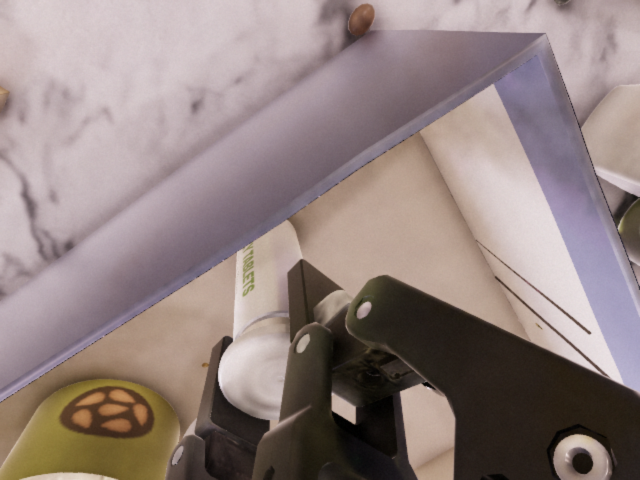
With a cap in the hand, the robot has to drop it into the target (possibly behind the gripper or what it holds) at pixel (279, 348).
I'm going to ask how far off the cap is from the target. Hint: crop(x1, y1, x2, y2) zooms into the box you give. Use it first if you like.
crop(180, 240, 360, 420)
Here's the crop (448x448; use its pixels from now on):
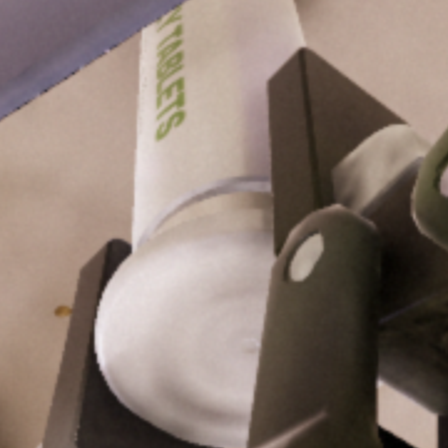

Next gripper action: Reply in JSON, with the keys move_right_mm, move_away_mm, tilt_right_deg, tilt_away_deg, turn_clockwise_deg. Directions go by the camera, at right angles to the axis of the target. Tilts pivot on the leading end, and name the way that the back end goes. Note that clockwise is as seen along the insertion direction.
{"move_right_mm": -0.1, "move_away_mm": 3.5, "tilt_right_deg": 4, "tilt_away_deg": -1, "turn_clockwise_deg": 0}
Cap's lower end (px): (249, 280)
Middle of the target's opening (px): (246, 269)
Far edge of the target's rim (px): (255, 349)
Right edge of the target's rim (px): (352, 254)
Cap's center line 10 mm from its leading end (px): (249, 340)
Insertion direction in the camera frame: [-0.16, -0.43, 0.89]
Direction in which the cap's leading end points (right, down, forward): [-0.09, -0.45, 0.89]
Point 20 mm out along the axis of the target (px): (259, 385)

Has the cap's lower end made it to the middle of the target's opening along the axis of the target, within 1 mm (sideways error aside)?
No
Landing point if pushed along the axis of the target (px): (245, 248)
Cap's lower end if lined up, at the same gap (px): (250, 302)
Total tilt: 4°
